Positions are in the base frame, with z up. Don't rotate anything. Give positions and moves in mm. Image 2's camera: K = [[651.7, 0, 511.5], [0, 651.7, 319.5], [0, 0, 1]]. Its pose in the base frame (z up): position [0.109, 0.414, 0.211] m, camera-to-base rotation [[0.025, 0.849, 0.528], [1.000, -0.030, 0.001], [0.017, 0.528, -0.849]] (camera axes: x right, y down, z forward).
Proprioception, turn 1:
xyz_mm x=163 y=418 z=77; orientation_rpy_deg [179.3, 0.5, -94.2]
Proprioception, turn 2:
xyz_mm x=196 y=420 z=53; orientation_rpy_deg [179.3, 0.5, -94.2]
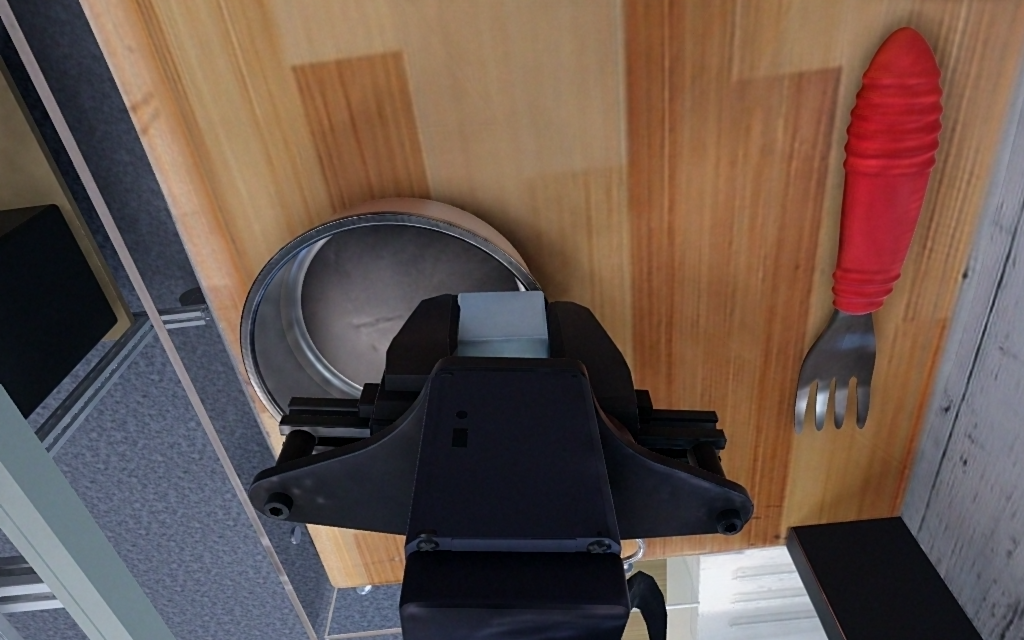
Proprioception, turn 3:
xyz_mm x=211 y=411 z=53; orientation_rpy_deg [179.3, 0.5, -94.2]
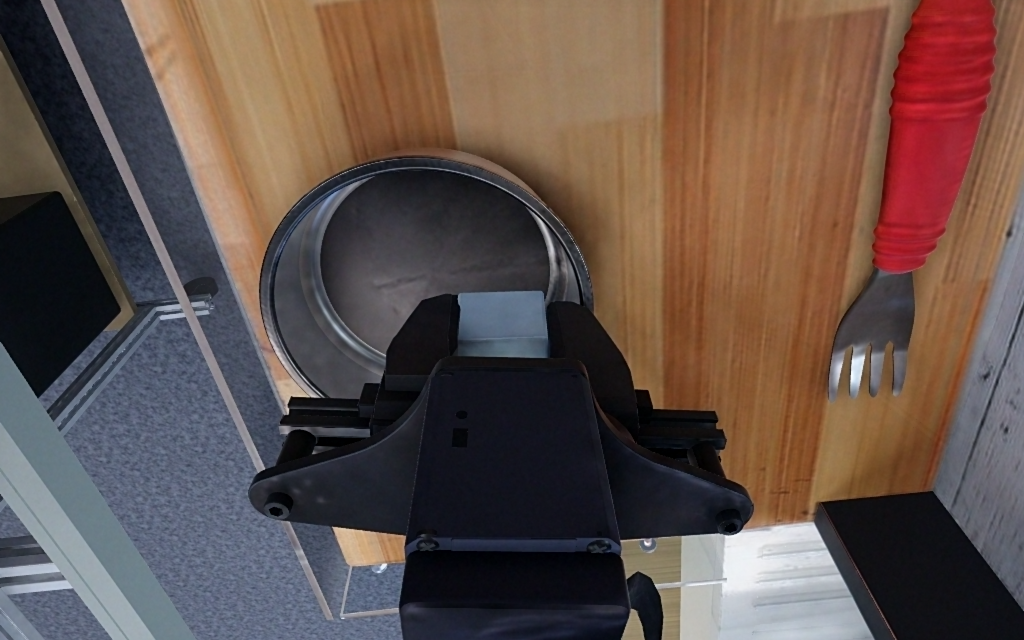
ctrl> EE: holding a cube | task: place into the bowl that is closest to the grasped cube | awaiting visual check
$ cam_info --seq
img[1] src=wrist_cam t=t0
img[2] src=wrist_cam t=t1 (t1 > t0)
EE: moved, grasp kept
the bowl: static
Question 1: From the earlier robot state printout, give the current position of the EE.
x=211 y=411 z=53
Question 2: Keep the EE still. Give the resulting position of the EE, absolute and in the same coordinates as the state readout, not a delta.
x=211 y=411 z=53
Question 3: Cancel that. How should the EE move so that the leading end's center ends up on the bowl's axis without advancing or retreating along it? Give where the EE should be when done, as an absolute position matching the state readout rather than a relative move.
x=209 y=390 z=53
